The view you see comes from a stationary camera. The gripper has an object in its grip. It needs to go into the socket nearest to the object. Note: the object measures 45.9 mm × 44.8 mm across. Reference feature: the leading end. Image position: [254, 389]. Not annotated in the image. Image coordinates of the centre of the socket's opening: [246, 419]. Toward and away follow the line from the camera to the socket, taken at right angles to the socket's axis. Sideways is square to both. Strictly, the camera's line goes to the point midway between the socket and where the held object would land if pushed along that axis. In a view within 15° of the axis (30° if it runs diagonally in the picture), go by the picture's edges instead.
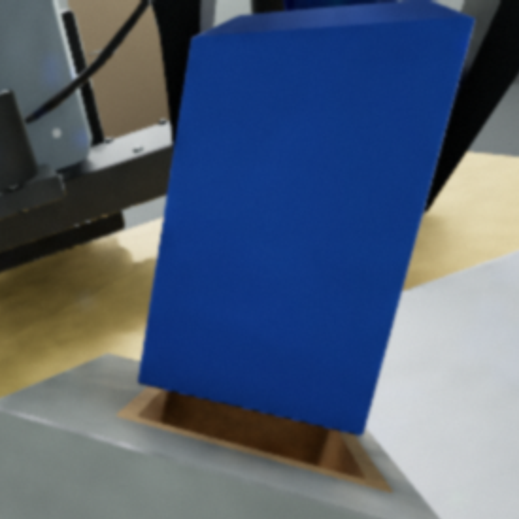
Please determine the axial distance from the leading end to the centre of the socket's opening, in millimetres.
7.9
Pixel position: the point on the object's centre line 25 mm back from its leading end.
[276, 287]
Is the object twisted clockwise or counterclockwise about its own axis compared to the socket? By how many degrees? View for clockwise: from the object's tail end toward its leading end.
8° clockwise
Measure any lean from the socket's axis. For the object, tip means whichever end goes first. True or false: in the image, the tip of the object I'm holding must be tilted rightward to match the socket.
False
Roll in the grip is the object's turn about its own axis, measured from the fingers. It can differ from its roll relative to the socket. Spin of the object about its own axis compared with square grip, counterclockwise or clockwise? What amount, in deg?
9° clockwise
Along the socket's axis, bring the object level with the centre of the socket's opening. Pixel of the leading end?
[246, 419]
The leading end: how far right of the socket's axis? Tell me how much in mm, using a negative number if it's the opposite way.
0.1
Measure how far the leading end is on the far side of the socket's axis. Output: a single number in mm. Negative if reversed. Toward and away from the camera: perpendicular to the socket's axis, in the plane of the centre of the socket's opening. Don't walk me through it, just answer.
-0.1
